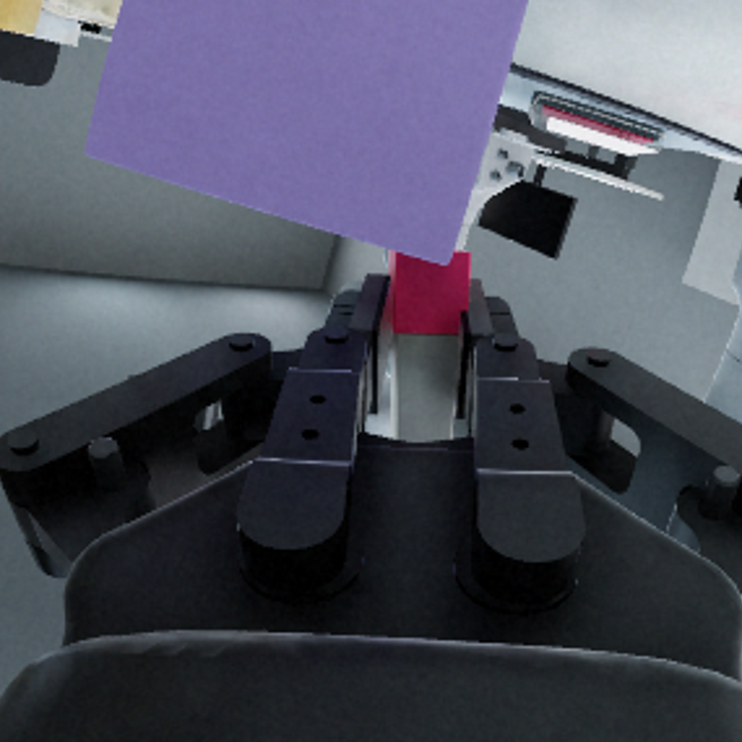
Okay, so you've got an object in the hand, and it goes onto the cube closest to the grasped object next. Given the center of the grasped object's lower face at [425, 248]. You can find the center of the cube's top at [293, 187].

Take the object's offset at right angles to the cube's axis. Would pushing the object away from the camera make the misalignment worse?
Yes

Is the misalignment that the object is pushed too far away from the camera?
Yes

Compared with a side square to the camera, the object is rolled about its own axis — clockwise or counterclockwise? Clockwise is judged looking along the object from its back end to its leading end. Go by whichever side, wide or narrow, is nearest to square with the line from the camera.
Clockwise

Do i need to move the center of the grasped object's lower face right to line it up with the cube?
No

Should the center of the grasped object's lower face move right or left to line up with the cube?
Left

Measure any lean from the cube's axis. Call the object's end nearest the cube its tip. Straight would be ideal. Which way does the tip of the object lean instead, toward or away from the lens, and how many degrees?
Away from the lens, 12°

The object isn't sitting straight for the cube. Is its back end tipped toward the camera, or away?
Toward

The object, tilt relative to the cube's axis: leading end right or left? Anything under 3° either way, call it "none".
Left

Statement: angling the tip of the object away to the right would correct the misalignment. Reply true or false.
true

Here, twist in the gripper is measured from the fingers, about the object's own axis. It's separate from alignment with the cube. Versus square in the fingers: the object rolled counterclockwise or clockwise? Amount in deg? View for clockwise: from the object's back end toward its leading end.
Clockwise, 6°

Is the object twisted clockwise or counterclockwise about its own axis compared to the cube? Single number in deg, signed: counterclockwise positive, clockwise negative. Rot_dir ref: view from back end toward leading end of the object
-3

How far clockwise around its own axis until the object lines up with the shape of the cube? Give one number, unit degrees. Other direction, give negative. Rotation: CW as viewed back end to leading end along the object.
-3

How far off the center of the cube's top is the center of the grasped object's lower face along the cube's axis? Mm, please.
9 mm

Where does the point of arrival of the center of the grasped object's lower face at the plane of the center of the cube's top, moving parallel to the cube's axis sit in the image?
[436, 214]

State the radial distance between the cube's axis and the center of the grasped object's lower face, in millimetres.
40 mm
